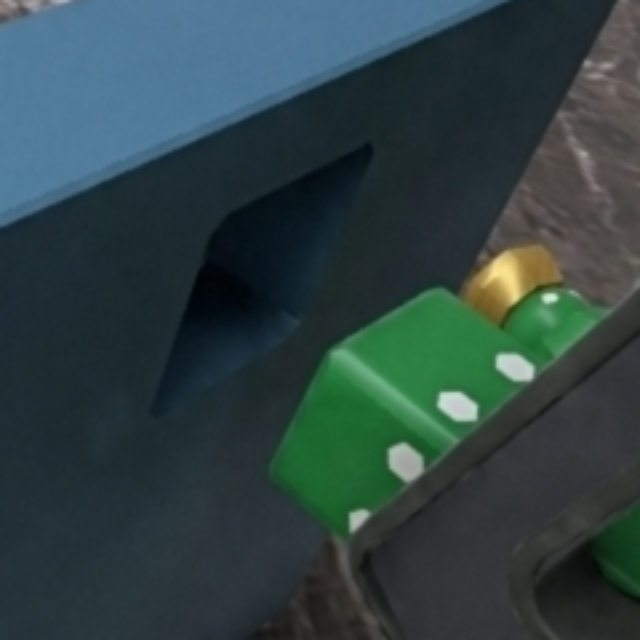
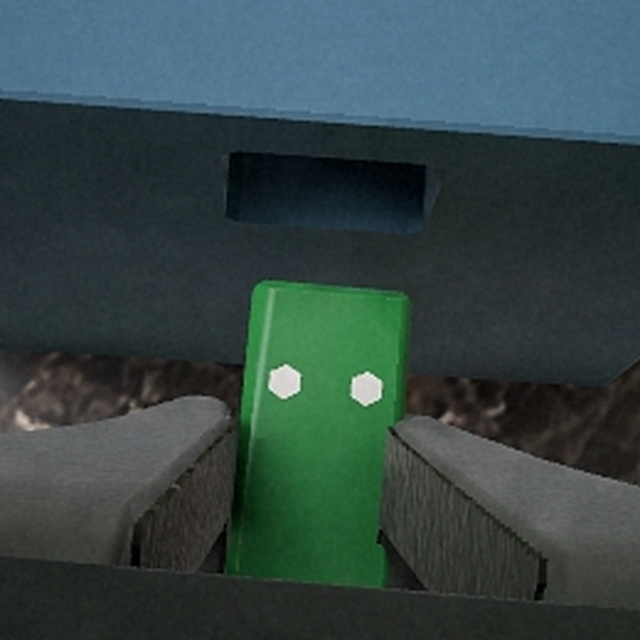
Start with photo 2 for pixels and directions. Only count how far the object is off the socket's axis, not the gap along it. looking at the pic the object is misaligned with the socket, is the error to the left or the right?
to the right
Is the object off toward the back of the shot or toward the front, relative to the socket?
Toward the back
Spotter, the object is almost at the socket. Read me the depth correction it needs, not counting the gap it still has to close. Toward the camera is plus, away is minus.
+3 mm
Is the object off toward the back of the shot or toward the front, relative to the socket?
Toward the back
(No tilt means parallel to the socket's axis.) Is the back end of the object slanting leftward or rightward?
It slants leftward.
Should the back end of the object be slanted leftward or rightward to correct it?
It should be slanted rightward.
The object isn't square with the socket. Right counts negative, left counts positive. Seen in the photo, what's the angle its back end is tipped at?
2°
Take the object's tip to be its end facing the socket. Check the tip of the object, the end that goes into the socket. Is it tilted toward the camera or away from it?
Toward the camera
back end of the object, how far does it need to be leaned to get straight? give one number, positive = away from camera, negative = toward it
-2°
